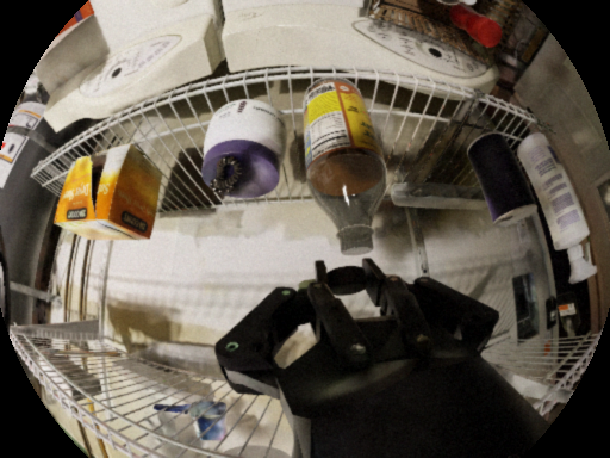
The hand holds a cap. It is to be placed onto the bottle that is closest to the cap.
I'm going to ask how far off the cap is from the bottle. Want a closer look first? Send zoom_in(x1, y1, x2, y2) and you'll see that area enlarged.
zoom_in(290, 200, 410, 320)
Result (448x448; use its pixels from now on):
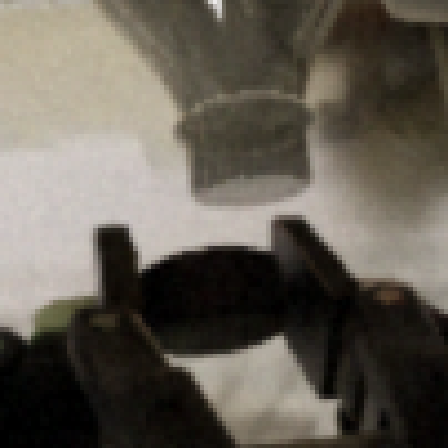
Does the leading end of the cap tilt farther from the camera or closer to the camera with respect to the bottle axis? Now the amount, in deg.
Farther, 12 degrees
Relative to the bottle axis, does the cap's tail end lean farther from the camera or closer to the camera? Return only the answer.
Closer
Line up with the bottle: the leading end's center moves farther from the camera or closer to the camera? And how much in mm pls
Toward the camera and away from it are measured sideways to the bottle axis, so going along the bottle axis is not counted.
Can't tell exactly from this view: probably between 14.0 mm closer and 1.0 mm farther. I'd look again from closer, or from another side.
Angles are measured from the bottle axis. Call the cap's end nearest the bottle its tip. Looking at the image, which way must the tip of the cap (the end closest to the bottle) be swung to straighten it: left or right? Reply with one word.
right
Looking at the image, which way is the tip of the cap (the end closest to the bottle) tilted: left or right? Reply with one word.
left
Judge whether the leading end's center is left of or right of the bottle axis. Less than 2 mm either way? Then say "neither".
Left
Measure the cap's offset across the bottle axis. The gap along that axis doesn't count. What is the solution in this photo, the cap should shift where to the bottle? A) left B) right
B
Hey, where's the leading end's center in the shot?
(207, 276)
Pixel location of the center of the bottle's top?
(251, 193)
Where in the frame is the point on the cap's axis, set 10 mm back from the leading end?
(213, 323)
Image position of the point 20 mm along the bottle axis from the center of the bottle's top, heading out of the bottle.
(260, 294)
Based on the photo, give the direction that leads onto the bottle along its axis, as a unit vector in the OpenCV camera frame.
[-0.02, -0.93, 0.37]
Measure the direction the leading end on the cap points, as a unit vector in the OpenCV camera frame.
[-0.04, -0.83, 0.56]
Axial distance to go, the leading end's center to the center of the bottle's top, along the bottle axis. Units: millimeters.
14.5 mm
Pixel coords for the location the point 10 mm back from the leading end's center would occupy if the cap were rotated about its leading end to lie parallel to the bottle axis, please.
(210, 325)
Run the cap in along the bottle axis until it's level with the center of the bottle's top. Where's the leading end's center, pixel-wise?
(202, 206)
